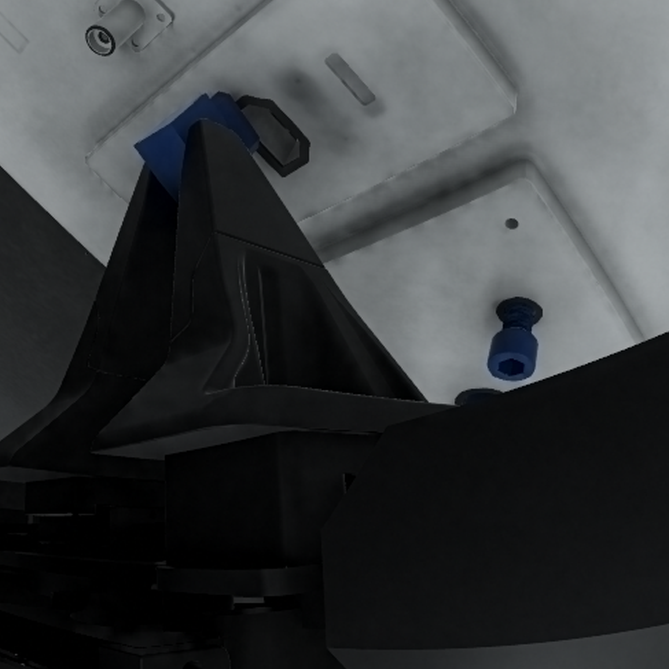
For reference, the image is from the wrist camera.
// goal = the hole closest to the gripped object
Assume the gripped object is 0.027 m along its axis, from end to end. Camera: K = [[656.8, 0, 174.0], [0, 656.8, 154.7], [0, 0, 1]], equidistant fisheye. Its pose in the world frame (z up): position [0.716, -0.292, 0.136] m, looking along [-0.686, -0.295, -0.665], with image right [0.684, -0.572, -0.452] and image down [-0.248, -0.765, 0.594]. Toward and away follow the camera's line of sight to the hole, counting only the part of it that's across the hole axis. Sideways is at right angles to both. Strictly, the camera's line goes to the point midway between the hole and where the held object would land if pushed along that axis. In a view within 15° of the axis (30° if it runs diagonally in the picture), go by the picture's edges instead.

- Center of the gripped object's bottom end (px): (233, 122)
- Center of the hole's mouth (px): (270, 133)
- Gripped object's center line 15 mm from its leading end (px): (205, 150)
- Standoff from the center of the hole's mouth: 4.6 mm
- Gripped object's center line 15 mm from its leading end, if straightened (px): (207, 160)
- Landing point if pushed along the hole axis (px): (240, 112)

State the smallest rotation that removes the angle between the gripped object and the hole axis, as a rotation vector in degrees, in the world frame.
[9, -4, 0]

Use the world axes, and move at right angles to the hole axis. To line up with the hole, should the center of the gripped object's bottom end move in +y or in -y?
-y

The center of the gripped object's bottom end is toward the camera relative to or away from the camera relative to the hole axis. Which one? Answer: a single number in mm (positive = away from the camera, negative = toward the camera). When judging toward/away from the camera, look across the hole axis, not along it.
-0.6

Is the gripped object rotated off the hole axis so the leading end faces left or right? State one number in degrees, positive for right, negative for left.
6

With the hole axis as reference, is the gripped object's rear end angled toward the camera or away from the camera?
Toward

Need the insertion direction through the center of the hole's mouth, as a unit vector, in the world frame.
[0.00, 0.00, -1.00]
